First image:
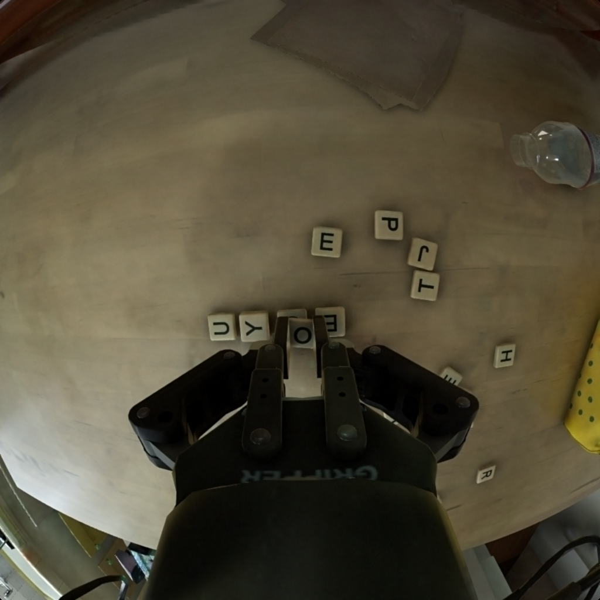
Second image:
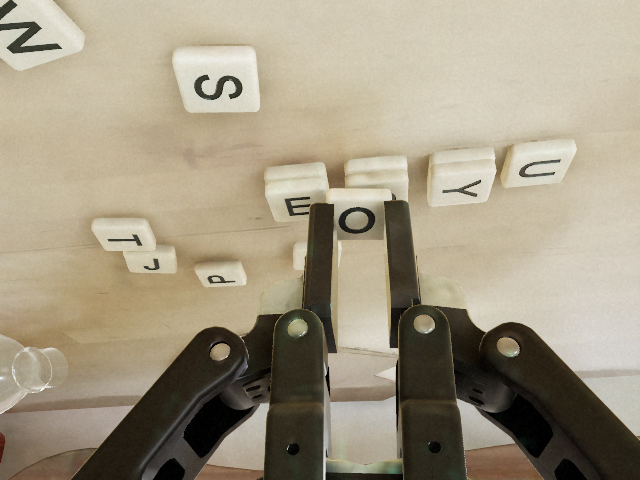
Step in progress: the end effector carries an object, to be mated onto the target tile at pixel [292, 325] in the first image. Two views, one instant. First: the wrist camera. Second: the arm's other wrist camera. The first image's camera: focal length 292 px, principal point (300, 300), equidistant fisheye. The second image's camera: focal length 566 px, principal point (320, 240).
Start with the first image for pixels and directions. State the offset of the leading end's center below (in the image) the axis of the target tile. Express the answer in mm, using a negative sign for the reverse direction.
3.2

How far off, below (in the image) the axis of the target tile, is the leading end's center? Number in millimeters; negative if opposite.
3.2

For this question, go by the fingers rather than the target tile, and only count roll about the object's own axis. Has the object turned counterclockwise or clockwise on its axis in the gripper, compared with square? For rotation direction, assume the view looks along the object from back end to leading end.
clockwise

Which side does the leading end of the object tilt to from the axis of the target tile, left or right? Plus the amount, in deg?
left, 1°

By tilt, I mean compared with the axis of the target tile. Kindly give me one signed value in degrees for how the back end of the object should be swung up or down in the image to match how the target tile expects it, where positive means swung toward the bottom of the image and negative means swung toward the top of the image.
-14°

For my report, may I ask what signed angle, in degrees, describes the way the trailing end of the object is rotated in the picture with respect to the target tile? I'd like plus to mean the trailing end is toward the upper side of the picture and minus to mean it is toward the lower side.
-14°

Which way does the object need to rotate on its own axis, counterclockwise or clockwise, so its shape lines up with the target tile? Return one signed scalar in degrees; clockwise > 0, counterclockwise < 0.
-8

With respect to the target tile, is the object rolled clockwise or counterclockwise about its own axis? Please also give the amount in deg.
clockwise, 8°
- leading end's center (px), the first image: (302, 331)
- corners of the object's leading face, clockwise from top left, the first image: (288, 317), (319, 319), (316, 345), (286, 343)
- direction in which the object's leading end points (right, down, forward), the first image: [0.03, -0.37, 0.93]
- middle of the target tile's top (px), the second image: (377, 199)
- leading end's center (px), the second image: (356, 210)
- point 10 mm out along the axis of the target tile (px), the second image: (380, 227)
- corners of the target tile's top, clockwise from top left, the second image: (344, 186), (409, 180), (407, 211), (349, 217)
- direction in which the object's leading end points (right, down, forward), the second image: [-0.01, -0.76, 0.64]
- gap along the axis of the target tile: 5.2 mm
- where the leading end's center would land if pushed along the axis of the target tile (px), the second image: (355, 195)
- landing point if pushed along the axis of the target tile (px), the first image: (302, 329)

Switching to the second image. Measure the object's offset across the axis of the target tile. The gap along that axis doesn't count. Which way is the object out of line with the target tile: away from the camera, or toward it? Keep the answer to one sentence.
It is out of line toward the camera.

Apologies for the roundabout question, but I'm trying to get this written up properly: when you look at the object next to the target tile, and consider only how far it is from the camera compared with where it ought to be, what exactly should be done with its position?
Move it farther from the camera

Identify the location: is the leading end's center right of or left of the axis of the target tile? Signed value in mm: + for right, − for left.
-6.7

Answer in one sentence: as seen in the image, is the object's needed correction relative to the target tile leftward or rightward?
Its needed correction is rightward.
